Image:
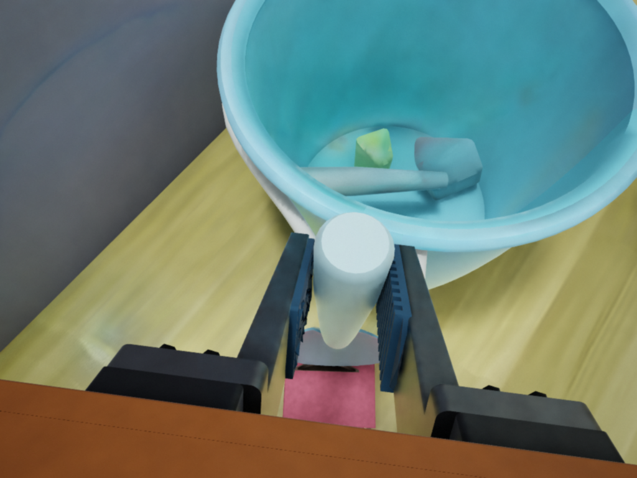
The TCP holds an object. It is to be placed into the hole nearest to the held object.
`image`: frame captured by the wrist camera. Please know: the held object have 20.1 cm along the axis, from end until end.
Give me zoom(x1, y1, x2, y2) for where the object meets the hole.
zoom(250, 290, 360, 400)
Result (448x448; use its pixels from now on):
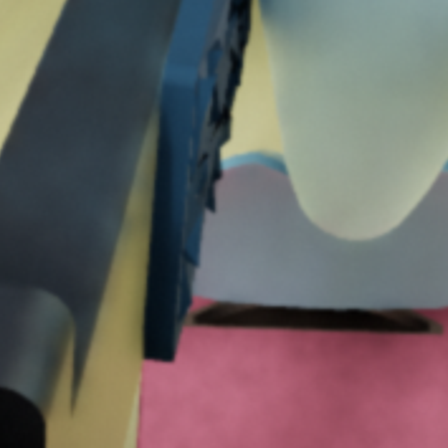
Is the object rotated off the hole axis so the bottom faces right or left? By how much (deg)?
1 degree left
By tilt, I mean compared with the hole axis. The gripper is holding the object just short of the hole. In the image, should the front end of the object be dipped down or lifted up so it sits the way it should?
up
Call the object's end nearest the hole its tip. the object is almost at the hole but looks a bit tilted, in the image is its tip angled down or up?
its tip is angled down.
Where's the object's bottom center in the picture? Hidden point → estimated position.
[325, 304]
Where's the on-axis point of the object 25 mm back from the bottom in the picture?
[330, 272]
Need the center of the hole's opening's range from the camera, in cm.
32.3 cm
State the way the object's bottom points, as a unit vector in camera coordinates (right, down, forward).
[-0.01, 0.45, 0.90]
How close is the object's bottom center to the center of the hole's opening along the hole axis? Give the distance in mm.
Unclear from nearly end-on: roughly 0 to 14 mm. A side view would settle it.
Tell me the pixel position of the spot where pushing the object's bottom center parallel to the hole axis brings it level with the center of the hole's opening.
[324, 311]
